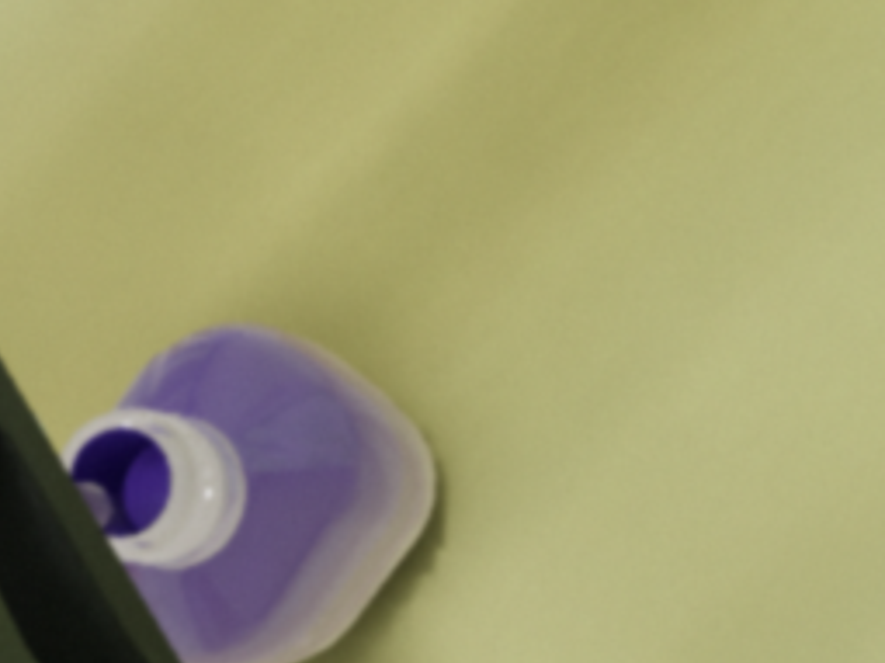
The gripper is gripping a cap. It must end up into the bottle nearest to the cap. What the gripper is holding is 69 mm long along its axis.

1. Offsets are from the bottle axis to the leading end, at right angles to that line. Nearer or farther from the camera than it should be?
nearer
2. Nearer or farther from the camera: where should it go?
farther
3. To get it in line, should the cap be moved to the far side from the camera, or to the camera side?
To the far side from the camera, 1.6 mm.
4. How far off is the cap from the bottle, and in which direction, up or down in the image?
2.5 mm down
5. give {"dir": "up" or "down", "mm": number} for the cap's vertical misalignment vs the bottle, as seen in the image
{"dir": "down", "mm": 2.5}
